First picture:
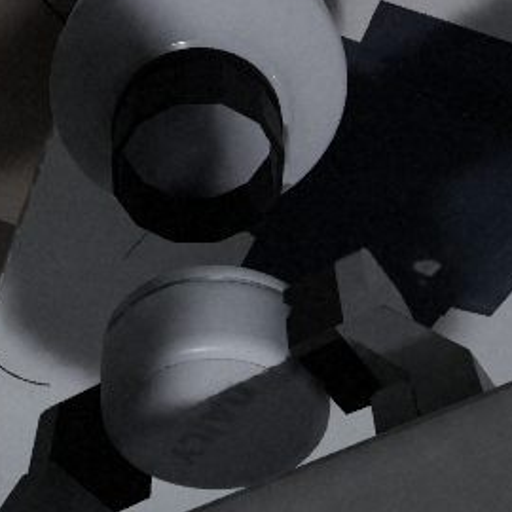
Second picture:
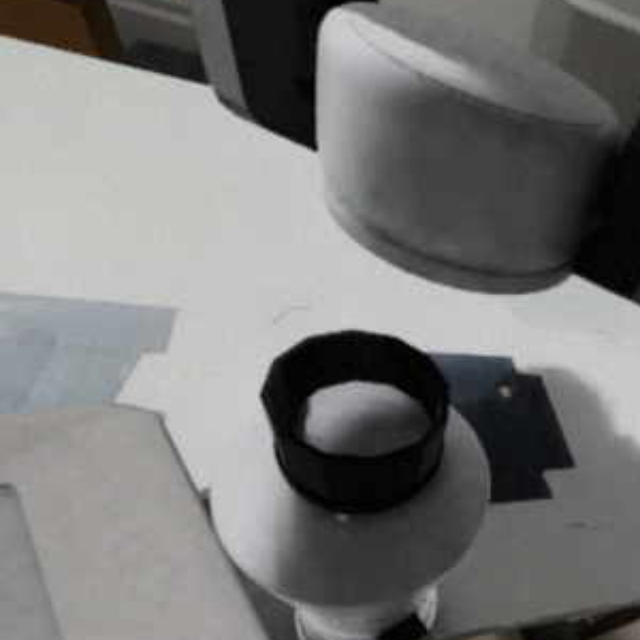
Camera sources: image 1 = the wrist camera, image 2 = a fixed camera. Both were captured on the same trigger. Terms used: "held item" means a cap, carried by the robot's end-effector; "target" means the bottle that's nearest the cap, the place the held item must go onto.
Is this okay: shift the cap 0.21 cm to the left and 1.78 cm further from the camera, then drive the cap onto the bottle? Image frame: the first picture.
Not yet. That move goes the wrong way. Move the cap 0.21 cm to the left and 1.78 cm nearer to the camera. Then push it straight on.
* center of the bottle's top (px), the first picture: (196,174)
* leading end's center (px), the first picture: (212,348)
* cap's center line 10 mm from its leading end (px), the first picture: (213,388)
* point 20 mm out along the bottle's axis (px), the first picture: (197,235)
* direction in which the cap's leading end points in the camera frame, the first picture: [0.07, -0.66, 0.75]
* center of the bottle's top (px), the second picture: (362,389)
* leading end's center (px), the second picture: (461,217)
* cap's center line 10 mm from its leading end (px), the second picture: (474,145)
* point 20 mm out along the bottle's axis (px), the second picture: (360,302)
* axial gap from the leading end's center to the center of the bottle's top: 3.09 cm
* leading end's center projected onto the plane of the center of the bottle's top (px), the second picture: (436,359)
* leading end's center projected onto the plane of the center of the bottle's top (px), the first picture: (209,246)
